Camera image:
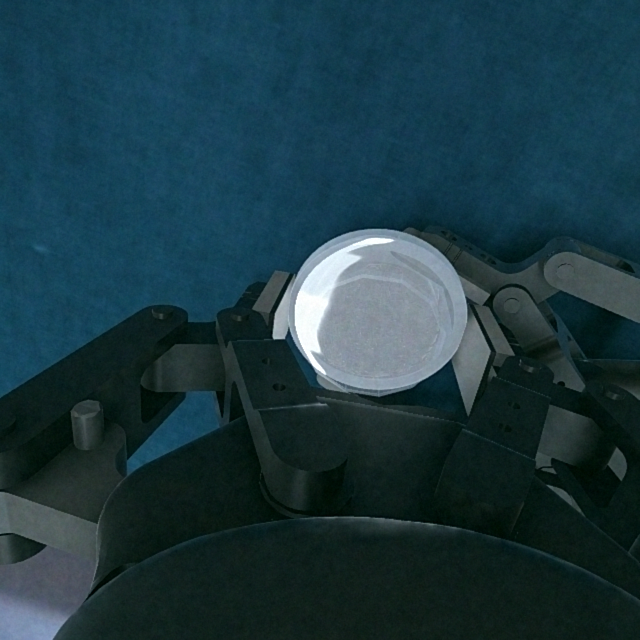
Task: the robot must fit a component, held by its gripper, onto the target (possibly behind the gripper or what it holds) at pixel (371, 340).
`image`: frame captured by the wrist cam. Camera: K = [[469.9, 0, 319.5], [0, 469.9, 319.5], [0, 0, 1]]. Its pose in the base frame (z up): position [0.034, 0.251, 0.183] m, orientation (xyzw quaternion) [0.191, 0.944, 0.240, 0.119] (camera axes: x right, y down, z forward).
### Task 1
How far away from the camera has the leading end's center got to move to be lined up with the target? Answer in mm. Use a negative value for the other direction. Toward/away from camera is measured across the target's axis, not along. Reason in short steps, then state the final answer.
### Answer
Leading end at (375, 310), target at (371, 340)
Gap along the axis ≈ 3.8 mm
Pushed straight on, it lands at (375, 305)
Its miss has a component of 34.5 px nearer to the camera
Scale that way ≈ 2.37 px/mm
Offset = 34.5 / 2.37 = 14.6 mm
Answer: 14.6

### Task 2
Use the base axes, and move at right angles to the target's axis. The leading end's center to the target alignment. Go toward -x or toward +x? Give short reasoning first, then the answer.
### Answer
Move to the right ≈ -0.7 mm, along [-0.91, 0.42, 0.00]
Move further from the camera ≈ 14.6 mm, along [0.42, 0.91, 0.00]
x: -0.7 × -0.91 + 14.6 × 0.42 = 6.8 mm
Answer: +x

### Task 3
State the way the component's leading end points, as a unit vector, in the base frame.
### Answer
[-0.01, -0.02, -1.00]

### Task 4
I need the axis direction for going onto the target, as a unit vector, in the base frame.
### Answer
[0.00, 0.00, -1.00]

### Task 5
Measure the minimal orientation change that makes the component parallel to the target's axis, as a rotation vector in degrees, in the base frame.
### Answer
[1, -1, 0]
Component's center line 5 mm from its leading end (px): (375, 318)
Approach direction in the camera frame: [0.13, -0.50, 0.86]
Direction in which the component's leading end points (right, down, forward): [0.13, -0.52, 0.84]
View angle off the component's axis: 30°
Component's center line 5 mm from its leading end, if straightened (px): (375, 317)
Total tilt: 1°
